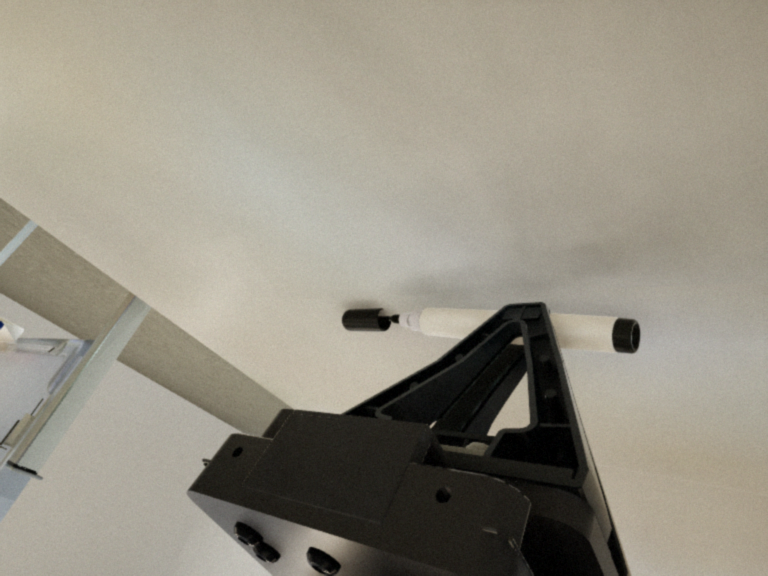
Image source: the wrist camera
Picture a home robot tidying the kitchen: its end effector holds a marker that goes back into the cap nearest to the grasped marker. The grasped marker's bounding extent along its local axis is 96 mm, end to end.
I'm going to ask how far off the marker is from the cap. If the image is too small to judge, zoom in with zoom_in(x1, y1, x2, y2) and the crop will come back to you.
zoom_in(330, 240, 460, 370)
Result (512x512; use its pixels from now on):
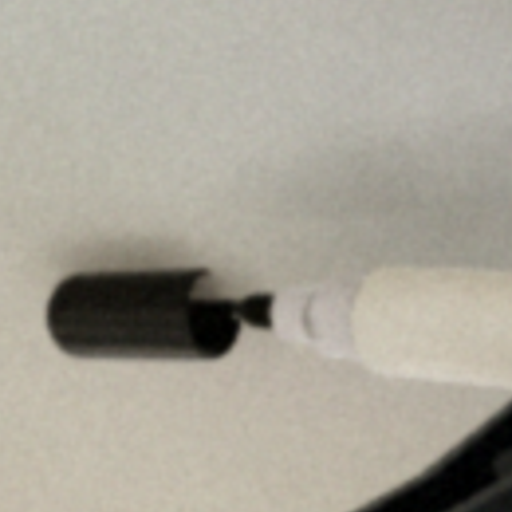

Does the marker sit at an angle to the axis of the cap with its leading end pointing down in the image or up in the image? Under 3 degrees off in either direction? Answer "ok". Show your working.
Leading end at [235, 309]
30 mm back along its center line: [463, 325]
If it were straight, that would be at [474, 305]
The difference has a component of 20.6 px down in the image
At about 10.31 px/mm, that's 20.6 / 10.31 = 2.0 mm
Its back end leans asin(2.0 / 30) = 4° that way, so its leading end points up in the image
=> up

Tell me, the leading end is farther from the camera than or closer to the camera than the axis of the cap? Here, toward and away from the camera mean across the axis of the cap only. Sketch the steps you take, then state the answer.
Leading end at [235, 309], cap at [214, 313]
Gap along the axis ≈ 9.7 mm
Pushed straight in, it lands at [167, 310]
Its miss has a component of 47.3 px closer to the camera
Scale that way ≈ 5.72 px/mm
Offset = 47.3 / 5.72 = 8.3 mm
=> closer

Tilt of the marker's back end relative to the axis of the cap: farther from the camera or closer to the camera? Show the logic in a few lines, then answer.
If it were straight, the marker would be seen about 51° from end-on
It's seen about 48° from end-on
Its back end leans 51 - 48 = 3° closer to the camera, so its leading end points farther from the camera
=> closer

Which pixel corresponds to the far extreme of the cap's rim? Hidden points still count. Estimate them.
[239, 313]

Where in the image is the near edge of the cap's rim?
[189, 314]

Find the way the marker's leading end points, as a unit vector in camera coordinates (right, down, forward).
[-0.73, -0.01, 0.68]

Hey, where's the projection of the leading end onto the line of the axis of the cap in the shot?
[282, 312]

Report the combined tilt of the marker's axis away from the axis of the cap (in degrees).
5
